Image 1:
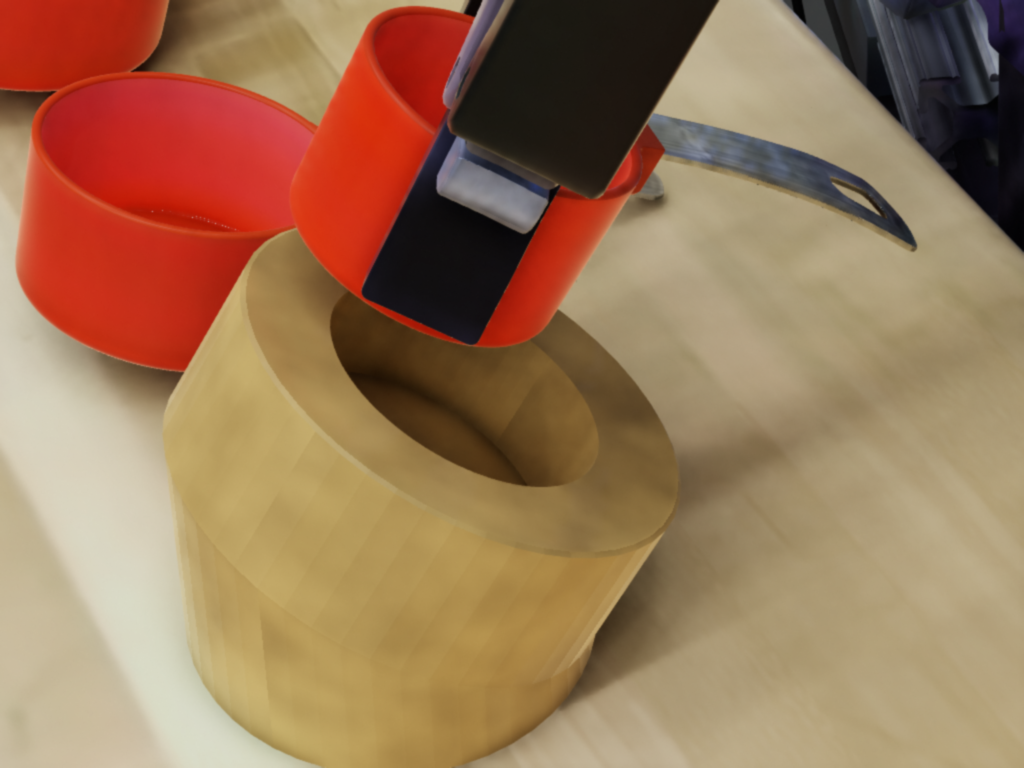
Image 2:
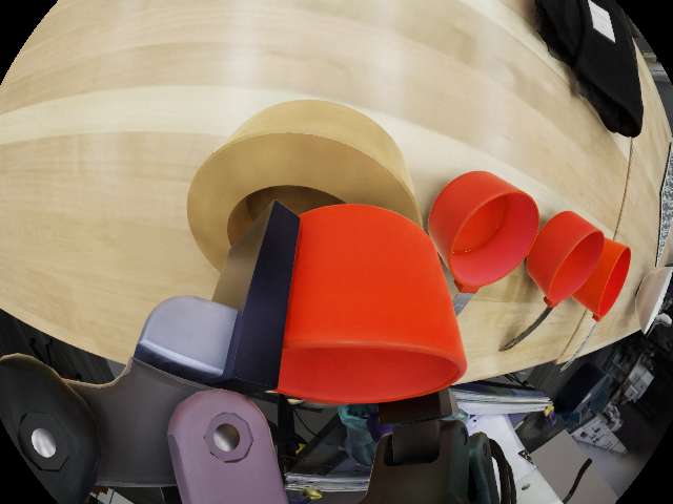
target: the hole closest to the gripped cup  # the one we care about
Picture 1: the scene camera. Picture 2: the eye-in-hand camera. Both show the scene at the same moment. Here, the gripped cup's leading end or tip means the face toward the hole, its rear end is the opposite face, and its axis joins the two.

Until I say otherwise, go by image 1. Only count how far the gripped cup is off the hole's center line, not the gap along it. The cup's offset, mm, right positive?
-19 mm
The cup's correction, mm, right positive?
19 mm
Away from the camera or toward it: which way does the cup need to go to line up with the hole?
toward
